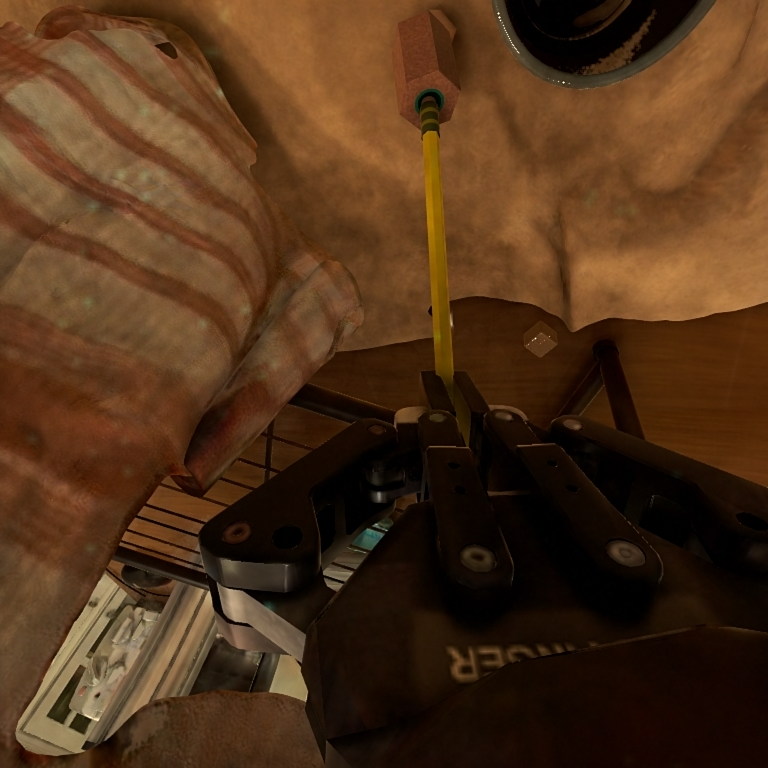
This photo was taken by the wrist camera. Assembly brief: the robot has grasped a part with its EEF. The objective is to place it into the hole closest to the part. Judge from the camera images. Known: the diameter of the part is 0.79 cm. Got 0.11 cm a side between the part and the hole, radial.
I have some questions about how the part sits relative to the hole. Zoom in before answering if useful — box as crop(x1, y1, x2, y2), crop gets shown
crop(370, 50, 470, 150)
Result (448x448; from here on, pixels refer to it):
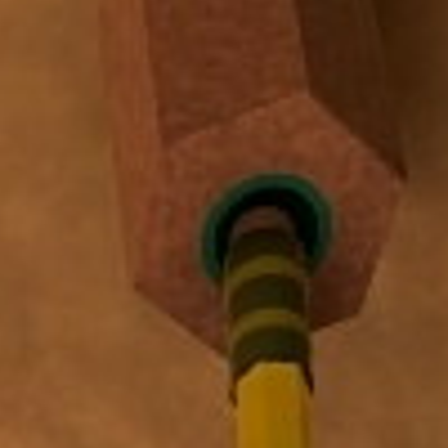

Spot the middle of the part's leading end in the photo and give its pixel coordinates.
(262, 226)

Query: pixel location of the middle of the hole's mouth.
(266, 238)

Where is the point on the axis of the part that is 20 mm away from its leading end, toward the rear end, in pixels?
(273, 410)

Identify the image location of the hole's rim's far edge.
(274, 285)

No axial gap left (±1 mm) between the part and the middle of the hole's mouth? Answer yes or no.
Yes

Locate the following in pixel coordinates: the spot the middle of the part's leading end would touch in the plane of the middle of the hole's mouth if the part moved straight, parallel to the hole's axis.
(261, 224)

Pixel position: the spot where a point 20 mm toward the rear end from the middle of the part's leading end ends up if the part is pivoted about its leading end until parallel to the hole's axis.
(287, 382)

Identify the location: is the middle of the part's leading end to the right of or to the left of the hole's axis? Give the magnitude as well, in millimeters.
Left, 0.2 mm

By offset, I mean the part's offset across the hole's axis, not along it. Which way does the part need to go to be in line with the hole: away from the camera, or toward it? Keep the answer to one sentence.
It needs to go away from the camera.

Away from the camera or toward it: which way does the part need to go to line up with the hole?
away

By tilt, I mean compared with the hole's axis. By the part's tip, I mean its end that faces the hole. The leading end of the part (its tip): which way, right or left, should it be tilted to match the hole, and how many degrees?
Left, 5°

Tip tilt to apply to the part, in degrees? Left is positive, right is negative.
+5°

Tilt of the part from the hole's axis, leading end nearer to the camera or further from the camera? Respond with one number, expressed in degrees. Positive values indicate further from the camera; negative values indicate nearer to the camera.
-8
